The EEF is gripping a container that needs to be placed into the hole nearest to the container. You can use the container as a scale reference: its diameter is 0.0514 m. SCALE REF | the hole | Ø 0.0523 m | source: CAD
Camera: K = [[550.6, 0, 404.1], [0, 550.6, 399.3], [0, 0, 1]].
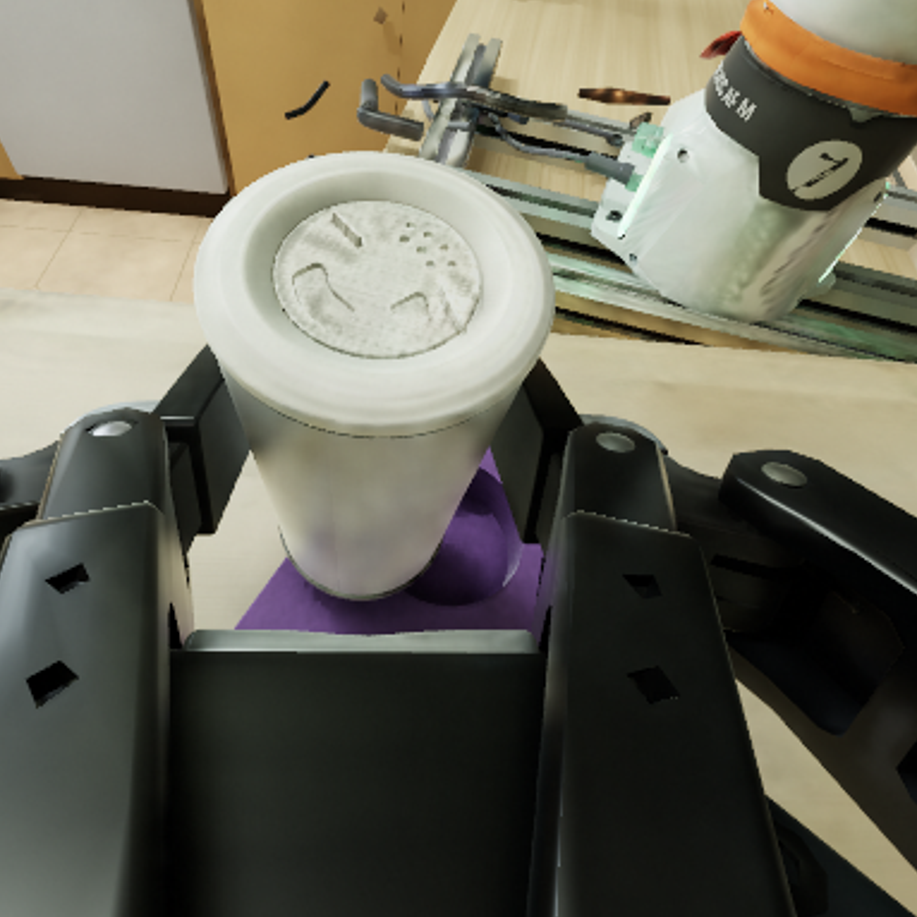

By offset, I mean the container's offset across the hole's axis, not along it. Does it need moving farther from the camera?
Yes.

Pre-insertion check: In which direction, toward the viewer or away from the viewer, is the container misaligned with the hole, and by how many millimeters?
Toward the viewer, 7.7 mm

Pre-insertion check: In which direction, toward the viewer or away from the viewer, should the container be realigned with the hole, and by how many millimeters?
Away from the viewer, 7.7 mm

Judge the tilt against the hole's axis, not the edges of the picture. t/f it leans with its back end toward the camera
true

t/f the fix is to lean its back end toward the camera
false

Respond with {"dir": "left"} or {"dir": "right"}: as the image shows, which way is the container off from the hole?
{"dir": "left"}
